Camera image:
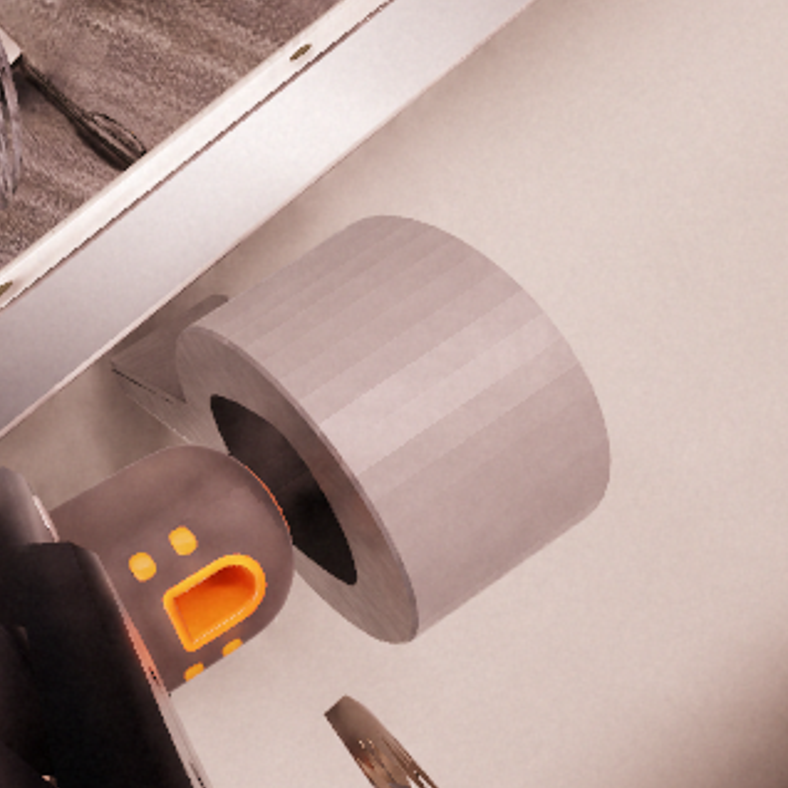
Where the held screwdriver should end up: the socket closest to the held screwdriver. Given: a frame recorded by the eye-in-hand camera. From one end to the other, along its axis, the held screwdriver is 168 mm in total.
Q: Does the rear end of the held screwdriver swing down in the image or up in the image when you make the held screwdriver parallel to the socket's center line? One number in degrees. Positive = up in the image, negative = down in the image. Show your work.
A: Leading end at [265, 500]
20 mm back along its center line: [161, 567]
If it were straight, that would be at [160, 570]
The difference has a component of 2.5 px up in the image
At about 6.61 px/mm, that's 2.5 / 6.61 = 0.4 mm
Its rear end leans asin(0.4 / 20) = 1° that way, so its leading end points down in the image
Final answer: -1

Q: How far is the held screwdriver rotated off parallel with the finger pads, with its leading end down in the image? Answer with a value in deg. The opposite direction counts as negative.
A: 0

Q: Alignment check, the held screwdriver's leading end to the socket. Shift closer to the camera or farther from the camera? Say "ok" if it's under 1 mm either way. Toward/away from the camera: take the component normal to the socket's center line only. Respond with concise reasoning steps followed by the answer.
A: Leading end at [265, 500], socket at [278, 486]
Gap along the axis ≈ 3.8 mm
Pushed straight in, it lands at [285, 487]
Its miss has a component of 5.2 px closer to the camera
Scale that way ≈ 1.68 px/mm
Offset = 5.2 / 1.68 = 3.1 mm
Final answer: farther

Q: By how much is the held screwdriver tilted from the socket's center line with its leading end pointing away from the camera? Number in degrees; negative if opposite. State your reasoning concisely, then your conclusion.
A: If it were straight, the held screwdriver would be seen about 76° from end-on
It's seen about 69° from end-on
Its rear end leans 76 - 69 = 7° closer to the camera, so its leading end points farther from the camera
Final answer: 7

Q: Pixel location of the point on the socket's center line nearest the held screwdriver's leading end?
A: [259, 499]

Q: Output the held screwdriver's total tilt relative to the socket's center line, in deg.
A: 7°
